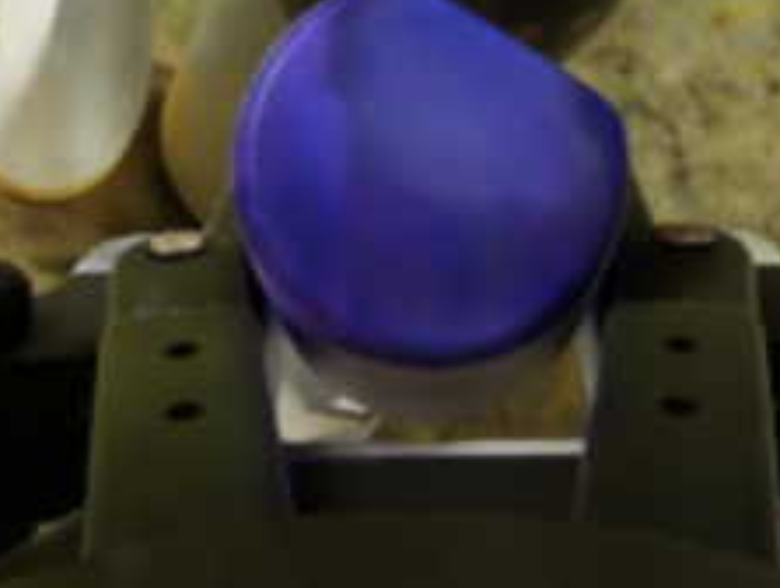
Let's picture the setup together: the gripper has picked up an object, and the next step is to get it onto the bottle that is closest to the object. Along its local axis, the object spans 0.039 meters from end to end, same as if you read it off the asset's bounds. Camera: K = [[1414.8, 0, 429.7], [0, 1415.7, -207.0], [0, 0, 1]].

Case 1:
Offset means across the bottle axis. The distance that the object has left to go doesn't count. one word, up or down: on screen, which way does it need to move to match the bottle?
down
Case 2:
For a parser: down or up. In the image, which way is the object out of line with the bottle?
up
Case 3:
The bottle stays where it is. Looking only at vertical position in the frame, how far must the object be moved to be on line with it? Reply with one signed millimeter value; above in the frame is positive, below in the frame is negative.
-3.2 mm
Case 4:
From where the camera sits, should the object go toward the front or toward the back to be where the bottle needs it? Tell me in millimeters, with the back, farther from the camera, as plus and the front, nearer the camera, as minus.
-1.5 mm
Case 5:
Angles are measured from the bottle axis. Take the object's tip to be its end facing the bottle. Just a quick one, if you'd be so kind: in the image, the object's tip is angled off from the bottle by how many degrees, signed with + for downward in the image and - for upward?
+9.3°
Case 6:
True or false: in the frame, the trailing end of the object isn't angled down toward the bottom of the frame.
True
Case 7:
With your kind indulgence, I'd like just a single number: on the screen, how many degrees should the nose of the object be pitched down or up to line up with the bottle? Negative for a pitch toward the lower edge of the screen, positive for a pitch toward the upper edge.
+9.3°
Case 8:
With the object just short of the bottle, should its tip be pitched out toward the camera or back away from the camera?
Out toward the camera
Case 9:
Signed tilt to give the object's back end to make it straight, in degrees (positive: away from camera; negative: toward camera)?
+15.9°
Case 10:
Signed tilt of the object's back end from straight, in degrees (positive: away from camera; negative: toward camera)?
-15.9°
